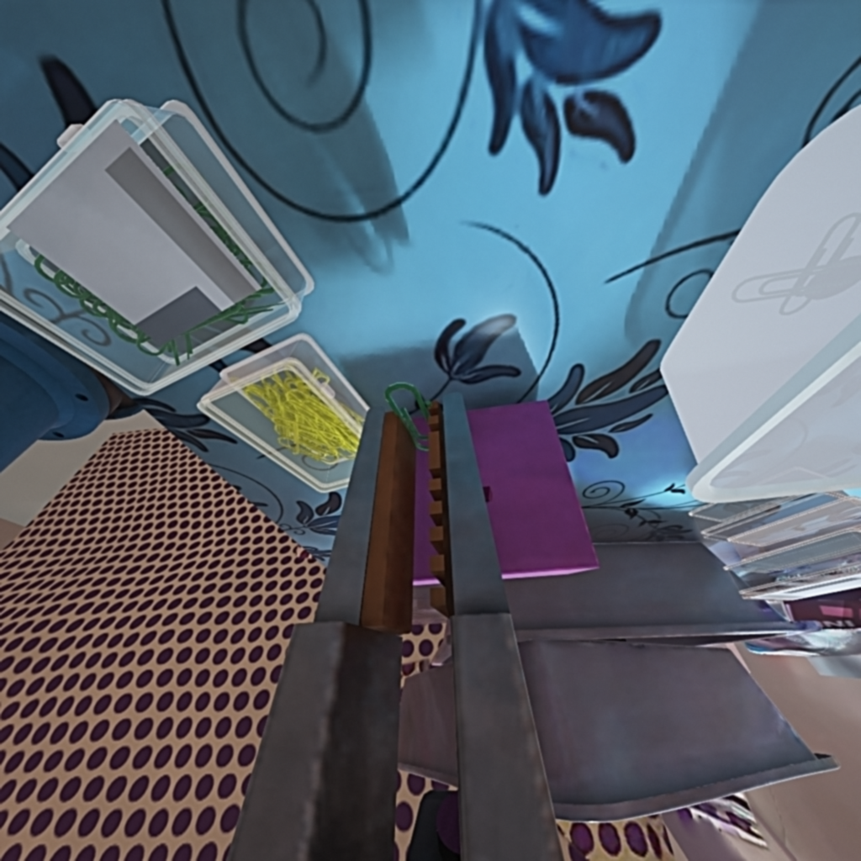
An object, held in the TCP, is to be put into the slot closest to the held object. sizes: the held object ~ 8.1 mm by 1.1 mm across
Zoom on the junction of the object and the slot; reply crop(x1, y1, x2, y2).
crop(390, 340, 570, 520)
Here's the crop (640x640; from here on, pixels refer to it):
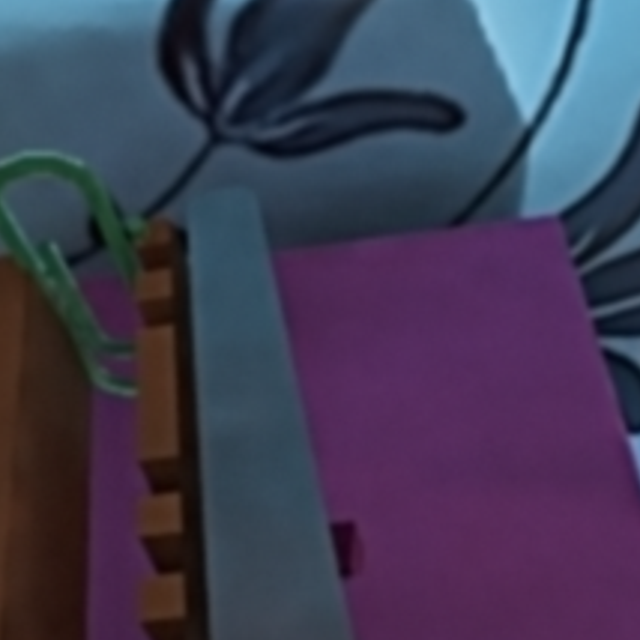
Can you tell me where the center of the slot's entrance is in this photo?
(301, 552)
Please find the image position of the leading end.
(154, 389)
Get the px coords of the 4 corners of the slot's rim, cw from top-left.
(235, 533), (359, 520), (368, 573), (241, 586)
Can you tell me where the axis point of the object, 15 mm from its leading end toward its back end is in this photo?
(105, 293)
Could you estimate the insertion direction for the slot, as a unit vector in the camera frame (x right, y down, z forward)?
[0.16, 0.48, 0.86]
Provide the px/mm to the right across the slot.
10.1
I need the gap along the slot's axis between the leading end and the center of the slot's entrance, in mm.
32.2
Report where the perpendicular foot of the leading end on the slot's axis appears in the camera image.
(289, 424)
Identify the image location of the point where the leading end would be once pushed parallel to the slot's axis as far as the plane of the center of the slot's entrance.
(201, 523)
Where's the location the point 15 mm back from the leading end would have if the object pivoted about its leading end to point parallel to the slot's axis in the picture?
(118, 287)
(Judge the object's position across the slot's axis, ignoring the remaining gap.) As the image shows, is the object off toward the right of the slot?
No
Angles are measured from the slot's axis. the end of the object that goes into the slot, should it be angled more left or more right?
left
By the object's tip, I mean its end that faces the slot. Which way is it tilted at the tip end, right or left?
right
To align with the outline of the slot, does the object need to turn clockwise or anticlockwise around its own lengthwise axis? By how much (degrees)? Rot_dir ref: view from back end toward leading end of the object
1 deg anticlockwise
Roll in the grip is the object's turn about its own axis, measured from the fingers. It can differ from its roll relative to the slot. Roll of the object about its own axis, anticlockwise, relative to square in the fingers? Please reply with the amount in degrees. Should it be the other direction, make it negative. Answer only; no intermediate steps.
-1
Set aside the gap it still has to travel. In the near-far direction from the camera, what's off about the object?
It's too far from the camera.
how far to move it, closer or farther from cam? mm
closer, 5.1 mm
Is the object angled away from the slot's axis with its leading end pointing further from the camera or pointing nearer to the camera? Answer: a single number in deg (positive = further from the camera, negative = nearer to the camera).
+1
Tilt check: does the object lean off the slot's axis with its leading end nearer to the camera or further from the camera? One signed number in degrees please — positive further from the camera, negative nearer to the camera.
+1
